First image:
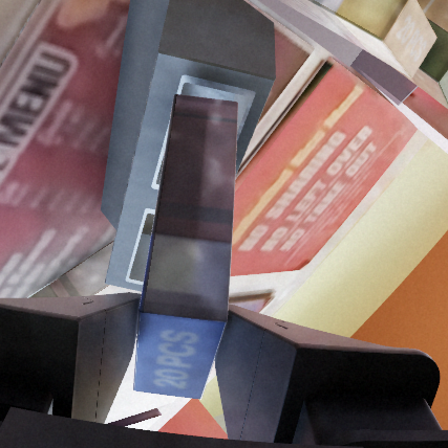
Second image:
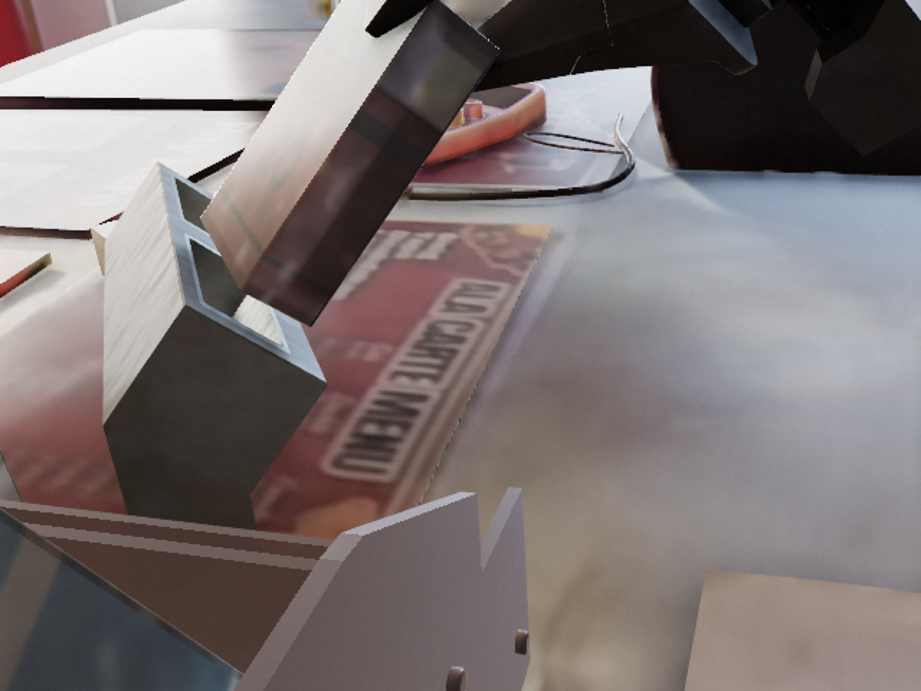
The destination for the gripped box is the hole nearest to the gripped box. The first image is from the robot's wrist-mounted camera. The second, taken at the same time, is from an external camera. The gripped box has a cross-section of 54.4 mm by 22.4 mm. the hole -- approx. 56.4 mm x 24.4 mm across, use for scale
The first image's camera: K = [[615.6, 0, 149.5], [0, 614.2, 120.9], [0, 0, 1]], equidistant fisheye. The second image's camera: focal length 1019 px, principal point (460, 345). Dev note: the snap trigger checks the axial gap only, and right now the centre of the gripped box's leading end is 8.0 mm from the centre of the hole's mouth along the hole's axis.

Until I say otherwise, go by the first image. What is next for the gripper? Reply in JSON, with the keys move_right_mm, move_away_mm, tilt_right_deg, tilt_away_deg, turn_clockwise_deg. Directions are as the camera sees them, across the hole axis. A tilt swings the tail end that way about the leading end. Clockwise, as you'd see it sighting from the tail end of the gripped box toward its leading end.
{"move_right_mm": 0.1, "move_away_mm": 3.3, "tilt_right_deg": -1, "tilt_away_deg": 0, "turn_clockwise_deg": 7}
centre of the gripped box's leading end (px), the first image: (198, 152)
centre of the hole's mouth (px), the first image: (199, 144)
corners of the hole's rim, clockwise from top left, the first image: (183, 81), (250, 97), (212, 196), (155, 184)
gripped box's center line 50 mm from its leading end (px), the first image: (186, 263)
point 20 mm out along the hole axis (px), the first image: (194, 182)
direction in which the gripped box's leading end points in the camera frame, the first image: [0.13, -0.67, 0.73]
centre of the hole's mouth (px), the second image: (233, 288)
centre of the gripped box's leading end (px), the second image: (252, 270)
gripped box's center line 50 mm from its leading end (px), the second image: (354, 117)
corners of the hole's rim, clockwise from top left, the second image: (188, 237), (257, 277), (285, 347), (203, 302)
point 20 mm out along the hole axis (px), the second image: (273, 230)
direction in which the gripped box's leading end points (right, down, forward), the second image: [-0.57, 0.80, 0.15]
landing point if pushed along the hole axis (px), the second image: (236, 293)
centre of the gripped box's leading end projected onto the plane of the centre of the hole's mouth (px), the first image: (199, 138)
